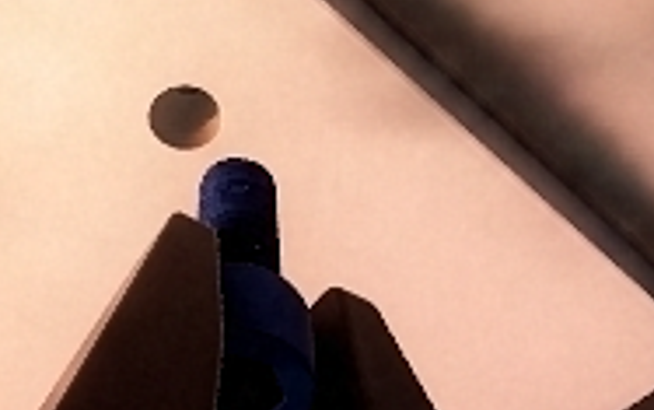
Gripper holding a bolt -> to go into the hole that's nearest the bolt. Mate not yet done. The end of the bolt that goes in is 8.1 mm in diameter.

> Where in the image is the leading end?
(237, 186)
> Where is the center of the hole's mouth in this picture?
(185, 118)
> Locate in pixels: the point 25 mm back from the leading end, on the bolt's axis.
(237, 359)
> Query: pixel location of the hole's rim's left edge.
(148, 117)
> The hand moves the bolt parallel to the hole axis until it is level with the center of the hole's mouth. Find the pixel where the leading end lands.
(236, 103)
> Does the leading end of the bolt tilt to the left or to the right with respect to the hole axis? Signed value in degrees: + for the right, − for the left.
1
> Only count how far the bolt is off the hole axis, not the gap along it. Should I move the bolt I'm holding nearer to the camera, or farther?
I should move it farther.
